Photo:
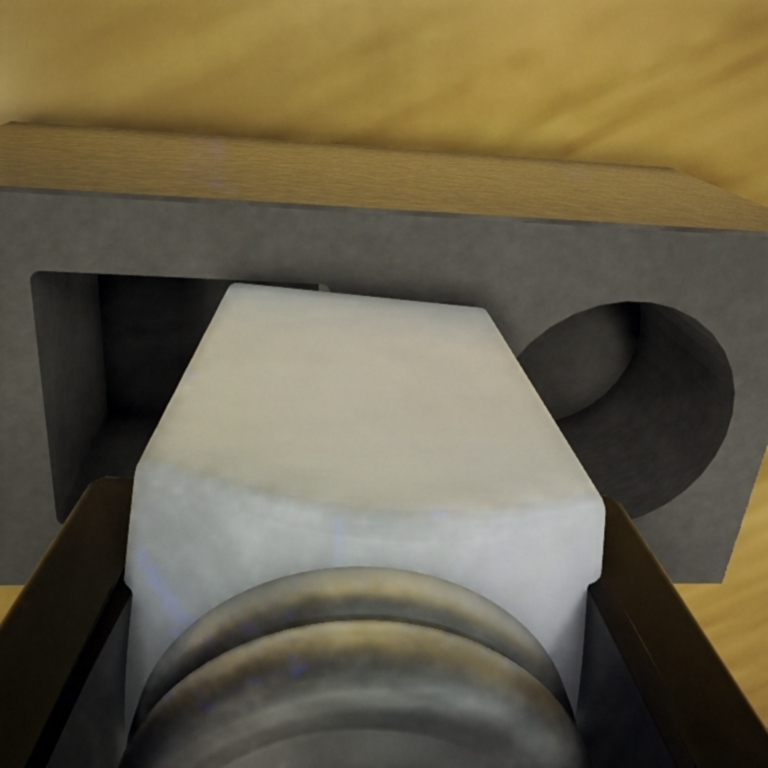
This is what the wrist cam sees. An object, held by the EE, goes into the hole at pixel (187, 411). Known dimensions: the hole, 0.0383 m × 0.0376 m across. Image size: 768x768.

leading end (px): [347, 415]
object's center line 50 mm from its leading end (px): [352, 674]
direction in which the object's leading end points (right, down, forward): [-0.05, -0.37, 0.93]
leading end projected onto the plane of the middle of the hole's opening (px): [346, 406]

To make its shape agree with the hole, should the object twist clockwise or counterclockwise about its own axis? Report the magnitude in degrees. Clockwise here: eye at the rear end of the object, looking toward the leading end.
counterclockwise, 2°

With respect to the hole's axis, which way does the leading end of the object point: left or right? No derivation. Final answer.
right

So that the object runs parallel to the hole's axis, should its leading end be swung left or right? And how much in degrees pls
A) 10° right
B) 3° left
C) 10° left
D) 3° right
B

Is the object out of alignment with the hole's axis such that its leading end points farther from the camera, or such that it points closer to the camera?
farther

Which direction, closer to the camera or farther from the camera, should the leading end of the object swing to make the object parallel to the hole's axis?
closer
